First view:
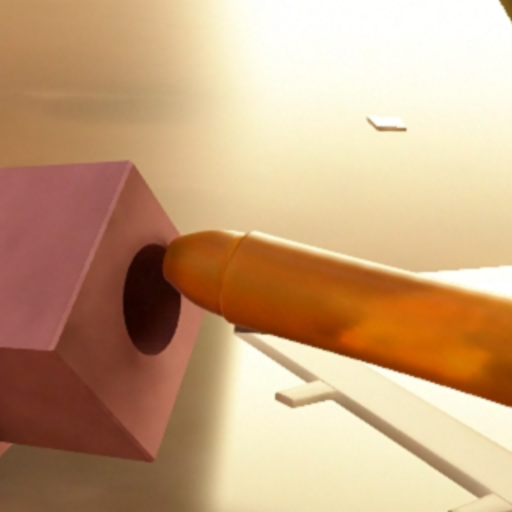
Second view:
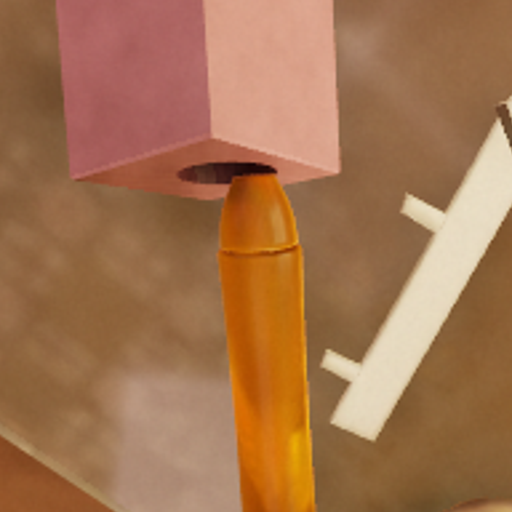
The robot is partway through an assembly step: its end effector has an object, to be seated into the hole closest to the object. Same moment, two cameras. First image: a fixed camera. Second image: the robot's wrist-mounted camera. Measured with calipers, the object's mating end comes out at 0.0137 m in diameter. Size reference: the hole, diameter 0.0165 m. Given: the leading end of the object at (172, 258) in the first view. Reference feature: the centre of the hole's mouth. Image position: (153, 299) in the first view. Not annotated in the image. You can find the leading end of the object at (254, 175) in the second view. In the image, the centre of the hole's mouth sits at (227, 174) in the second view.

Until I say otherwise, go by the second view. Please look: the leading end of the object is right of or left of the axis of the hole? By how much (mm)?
right, 4.2 mm

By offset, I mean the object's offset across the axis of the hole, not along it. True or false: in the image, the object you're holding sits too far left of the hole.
False

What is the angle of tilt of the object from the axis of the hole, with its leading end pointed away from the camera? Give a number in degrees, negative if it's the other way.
-14

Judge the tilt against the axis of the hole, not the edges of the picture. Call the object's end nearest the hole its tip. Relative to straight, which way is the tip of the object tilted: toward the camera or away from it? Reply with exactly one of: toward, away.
toward

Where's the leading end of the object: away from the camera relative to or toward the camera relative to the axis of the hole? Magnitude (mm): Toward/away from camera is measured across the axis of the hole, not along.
toward, 5.3 mm

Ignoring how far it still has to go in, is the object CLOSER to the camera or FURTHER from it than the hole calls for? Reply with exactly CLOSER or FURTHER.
CLOSER

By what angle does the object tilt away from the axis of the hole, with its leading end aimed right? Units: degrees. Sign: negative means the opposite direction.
-1

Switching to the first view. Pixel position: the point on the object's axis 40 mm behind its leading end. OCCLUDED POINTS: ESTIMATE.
(441, 332)

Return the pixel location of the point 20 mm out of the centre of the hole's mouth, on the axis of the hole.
(278, 303)

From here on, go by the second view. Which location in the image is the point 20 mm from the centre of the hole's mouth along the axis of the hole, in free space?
(234, 295)

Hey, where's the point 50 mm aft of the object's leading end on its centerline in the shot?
(274, 454)

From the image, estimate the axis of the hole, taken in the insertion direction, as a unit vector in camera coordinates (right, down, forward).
[-0.05, -1.00, -0.07]

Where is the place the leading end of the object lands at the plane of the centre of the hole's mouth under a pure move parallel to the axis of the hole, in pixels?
(253, 165)

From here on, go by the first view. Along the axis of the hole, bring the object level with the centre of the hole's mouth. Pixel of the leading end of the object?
(163, 258)

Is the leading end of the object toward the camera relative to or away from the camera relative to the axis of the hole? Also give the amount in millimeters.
away, 2.8 mm
